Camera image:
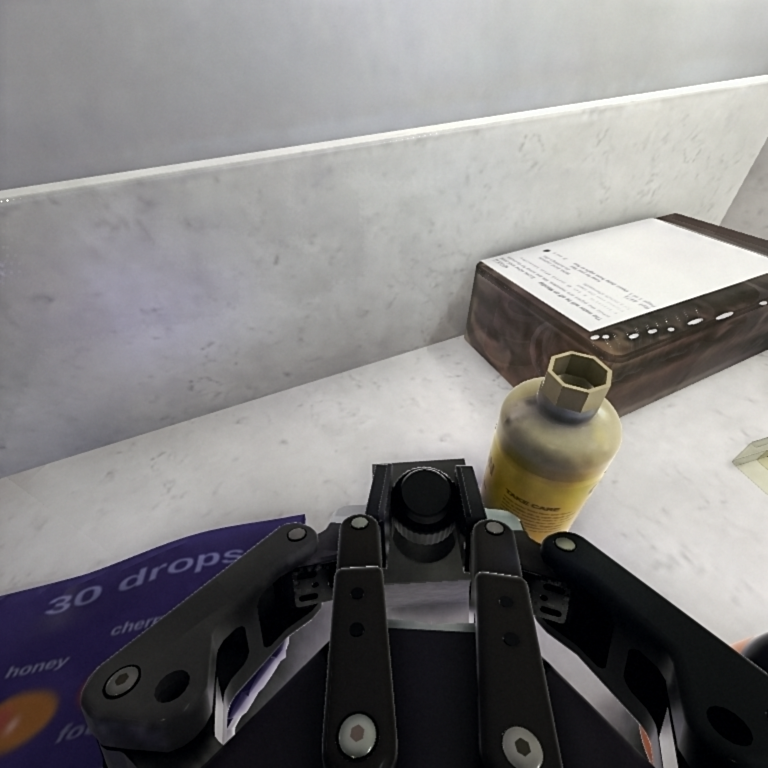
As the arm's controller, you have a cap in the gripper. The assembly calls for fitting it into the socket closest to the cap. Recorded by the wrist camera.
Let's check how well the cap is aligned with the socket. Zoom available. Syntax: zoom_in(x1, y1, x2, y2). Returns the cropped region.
zoom_in(350, 460, 500, 610)
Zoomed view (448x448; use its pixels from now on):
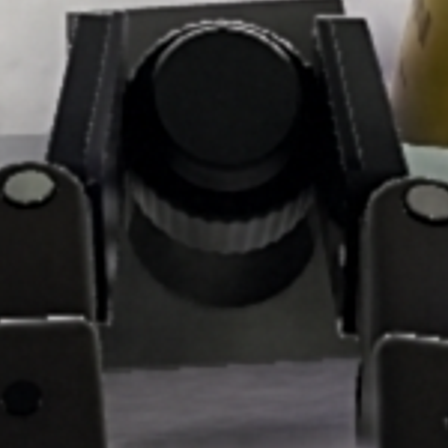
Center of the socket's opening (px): (221, 207)
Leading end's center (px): (222, 151)
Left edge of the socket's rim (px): (124, 198)
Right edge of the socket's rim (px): (320, 217)
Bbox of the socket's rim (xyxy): [124, 119, 320, 307]
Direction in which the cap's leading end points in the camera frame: [0.07, 0.61, 0.79]
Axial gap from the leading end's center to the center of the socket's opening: 21.5 mm
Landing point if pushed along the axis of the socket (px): (218, 220)
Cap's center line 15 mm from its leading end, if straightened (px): (224, 94)
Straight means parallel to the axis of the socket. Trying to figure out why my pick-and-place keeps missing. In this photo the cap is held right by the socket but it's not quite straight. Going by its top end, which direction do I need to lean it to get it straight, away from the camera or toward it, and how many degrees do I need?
Away from the camera, 8.5°
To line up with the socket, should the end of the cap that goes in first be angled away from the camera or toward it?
toward
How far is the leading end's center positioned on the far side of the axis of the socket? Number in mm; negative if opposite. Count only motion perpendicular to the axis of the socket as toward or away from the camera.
-2.0
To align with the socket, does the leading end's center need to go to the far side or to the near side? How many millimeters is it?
Far side, 2.0 mm
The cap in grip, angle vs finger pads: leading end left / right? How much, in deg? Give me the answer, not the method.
Right, 0.2°
